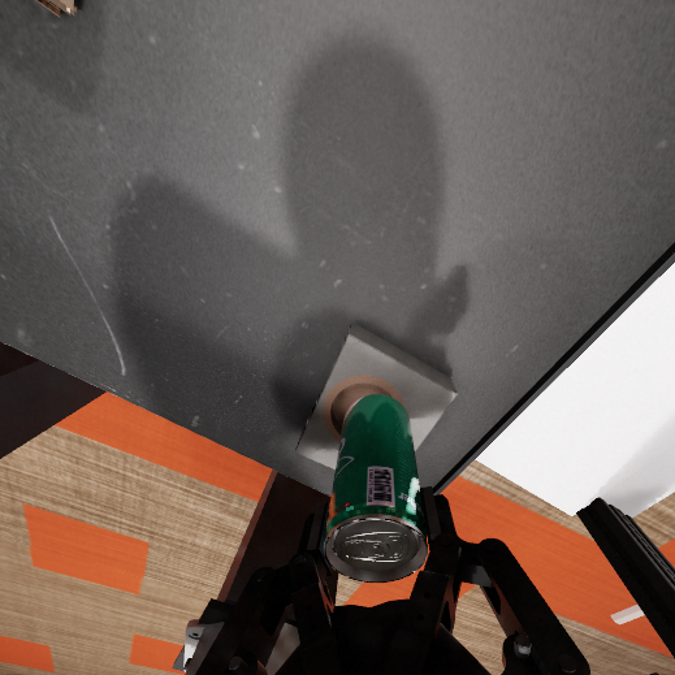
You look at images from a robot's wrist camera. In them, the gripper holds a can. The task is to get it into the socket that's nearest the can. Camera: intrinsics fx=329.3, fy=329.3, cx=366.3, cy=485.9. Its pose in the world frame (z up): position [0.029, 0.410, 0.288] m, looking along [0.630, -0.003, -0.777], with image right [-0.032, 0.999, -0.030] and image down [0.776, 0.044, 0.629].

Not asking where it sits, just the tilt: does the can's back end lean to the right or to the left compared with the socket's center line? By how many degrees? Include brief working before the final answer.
Leading end at (376, 420)
50 mm back along its center line: (376, 457)
If it were straight, that would be at (376, 455)
The difference has a component of 0.3 px to the right
At about 1.46 px/mm, that's 0.3 / 1.46 = 0.2 mm
Its back end leans asin(0.2 / 50) = 0° that way
Final answer: 0°
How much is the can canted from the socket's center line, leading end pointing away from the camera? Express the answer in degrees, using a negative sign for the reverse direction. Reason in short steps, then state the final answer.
If it were straight, the can would be seen about 28° from end-on
It's seen about 29° from end-on
Its back end leans 29 - 28 = 1° further from the camera, so its leading end points nearer to the camera
Final answer: -1
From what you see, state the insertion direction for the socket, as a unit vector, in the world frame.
[0.00, 0.00, -1.00]
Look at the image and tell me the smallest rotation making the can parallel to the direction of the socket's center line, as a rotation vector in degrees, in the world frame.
[0, -2, 0]
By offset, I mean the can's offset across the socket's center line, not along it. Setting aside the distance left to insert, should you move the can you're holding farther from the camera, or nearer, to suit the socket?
Farther
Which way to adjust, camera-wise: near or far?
Far.
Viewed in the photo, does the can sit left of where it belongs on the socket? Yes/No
No
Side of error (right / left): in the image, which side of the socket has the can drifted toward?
Right
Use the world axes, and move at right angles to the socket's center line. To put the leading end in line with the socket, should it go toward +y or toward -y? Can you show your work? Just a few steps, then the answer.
Move to the right ≈ -10.6 mm, along [0.00, 1.00, 0.00]
Move further from the camera ≈ 3.7 mm, along [1.00, 0.00, 0.00]
y: -10.6 × 1.0 + 3.7 × 0.0 = -10.6 mm
Final answer: -y
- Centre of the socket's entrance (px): (364, 415)
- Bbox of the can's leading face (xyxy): [347, 393, 406, 445]
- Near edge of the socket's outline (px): (365, 383)
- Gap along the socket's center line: 14.8 mm
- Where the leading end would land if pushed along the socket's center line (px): (376, 412)
